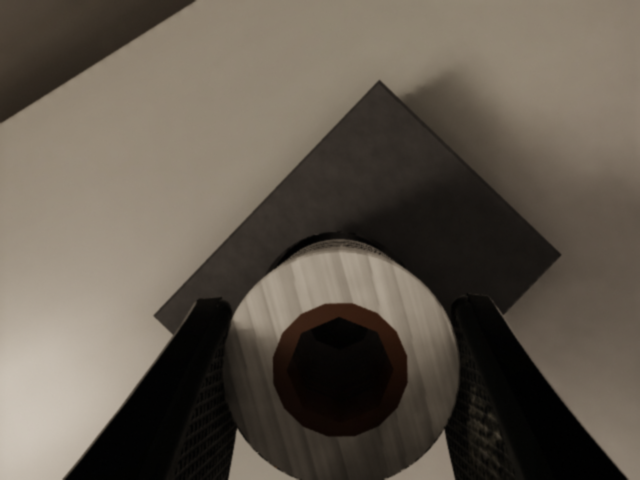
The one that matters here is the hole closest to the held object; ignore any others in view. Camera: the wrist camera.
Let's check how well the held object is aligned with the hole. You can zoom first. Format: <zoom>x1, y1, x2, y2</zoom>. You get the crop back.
<zoom>210, 160, 490, 440</zoom>
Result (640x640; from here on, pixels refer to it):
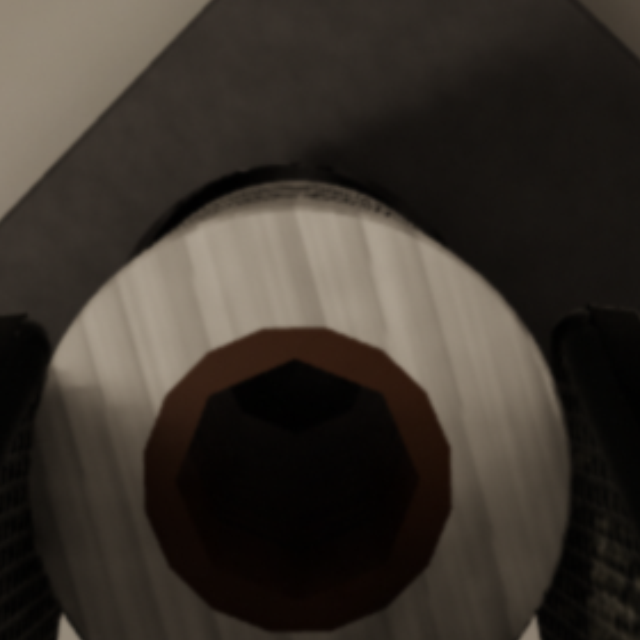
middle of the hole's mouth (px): (291, 352)
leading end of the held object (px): (295, 356)
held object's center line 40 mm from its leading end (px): (296, 456)
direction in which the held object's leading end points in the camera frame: [0.03, -0.03, 1.00]

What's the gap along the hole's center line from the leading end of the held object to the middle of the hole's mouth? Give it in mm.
Unclear when looking along the axis: about 0 to 15 mm. A look from the side would help.
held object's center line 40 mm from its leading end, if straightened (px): (312, 440)
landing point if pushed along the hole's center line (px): (293, 347)

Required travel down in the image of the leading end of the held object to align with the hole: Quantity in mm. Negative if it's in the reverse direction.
0.5

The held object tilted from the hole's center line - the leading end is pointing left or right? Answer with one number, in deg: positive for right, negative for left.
1

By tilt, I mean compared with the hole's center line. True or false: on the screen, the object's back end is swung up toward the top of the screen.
False

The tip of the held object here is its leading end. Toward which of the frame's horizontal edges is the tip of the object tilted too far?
Toward the top edge
